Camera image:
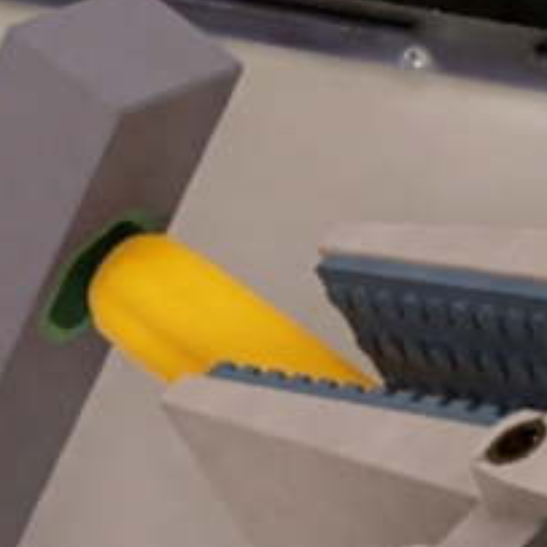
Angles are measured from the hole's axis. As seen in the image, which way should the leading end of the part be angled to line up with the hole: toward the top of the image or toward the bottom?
top
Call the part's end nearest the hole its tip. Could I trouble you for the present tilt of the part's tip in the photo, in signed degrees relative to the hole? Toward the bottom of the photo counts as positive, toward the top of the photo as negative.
+2°
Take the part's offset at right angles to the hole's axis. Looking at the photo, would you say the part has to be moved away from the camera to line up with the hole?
Yes
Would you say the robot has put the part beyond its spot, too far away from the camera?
No
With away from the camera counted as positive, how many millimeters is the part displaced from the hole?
-3 mm
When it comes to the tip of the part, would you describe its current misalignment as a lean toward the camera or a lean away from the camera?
Away
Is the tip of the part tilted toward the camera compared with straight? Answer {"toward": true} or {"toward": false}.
{"toward": false}
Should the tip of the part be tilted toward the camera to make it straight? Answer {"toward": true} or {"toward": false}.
{"toward": true}
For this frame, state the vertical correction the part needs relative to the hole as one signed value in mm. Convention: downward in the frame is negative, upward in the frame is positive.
-2 mm
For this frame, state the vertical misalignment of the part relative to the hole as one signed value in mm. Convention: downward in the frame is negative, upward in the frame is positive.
+2 mm
